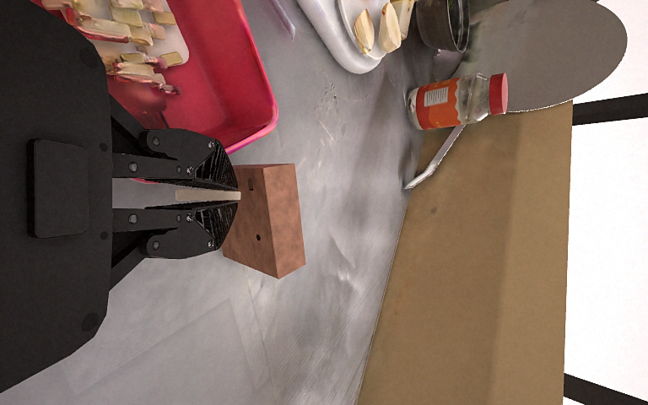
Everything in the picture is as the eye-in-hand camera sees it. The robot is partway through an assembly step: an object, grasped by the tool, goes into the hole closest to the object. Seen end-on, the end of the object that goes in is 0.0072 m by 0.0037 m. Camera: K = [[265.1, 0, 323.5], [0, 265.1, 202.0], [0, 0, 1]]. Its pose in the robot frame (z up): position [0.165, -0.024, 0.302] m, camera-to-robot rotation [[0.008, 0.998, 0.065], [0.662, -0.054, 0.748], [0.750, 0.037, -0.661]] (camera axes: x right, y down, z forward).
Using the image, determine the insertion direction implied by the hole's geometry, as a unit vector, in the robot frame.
[-0.17, 0.99, 0.00]
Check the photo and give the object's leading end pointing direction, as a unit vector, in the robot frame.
[0.05, 1.00, -0.02]
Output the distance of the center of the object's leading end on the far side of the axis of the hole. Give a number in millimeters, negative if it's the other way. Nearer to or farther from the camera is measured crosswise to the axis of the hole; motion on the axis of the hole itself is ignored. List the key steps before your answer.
Leading end at (239, 195), hole at (250, 184)
Gap along the axis ≈ 10.6 mm
Pushed straight in, it lands at (251, 193)
Its miss has a component of 1.0 px further from the camera
Scale that way ≈ 0.69 px/mm
Offset = 1.0 / 0.69 = 1.4 mm
Answer: +1.4
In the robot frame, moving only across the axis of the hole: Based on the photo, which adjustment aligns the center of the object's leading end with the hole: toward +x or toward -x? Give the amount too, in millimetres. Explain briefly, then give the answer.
Move toward the bottom of the picture ≈ -6.9 mm, along [0.98, 0.17, 0.12]
Move further from the camera ≈ -1.5 mm, along [0.12, 0.02, -0.99]
x: -6.9 × 0.98 + -1.5 × 0.12 = -6.9 mm
Answer: 6.9 mm -x
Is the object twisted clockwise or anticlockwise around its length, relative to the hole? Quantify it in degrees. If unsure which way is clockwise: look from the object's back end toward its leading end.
Unclear from this view: somewhere between 8° clockwise and 39° anticlockwise. A closer look or another angle would help.
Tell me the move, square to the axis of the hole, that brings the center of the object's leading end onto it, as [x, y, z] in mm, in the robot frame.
[-6.9, -1.2, 0.7]
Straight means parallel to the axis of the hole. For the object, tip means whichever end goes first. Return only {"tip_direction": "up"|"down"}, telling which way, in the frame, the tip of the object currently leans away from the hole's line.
{"tip_direction": "down"}
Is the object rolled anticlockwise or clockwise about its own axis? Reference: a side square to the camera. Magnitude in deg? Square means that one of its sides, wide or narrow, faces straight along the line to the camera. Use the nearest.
Can't tell exactly from this view: probably between 32° clockwise and 15° anticlockwise. A closer look or another angle would help.
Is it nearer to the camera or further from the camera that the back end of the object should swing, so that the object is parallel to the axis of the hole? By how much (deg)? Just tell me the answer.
3° further
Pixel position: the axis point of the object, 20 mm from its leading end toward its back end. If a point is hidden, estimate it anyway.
(215, 195)
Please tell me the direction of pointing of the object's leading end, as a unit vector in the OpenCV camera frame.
[0.65, -0.01, 0.76]
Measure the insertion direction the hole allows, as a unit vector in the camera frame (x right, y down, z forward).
[0.65, -0.22, 0.73]
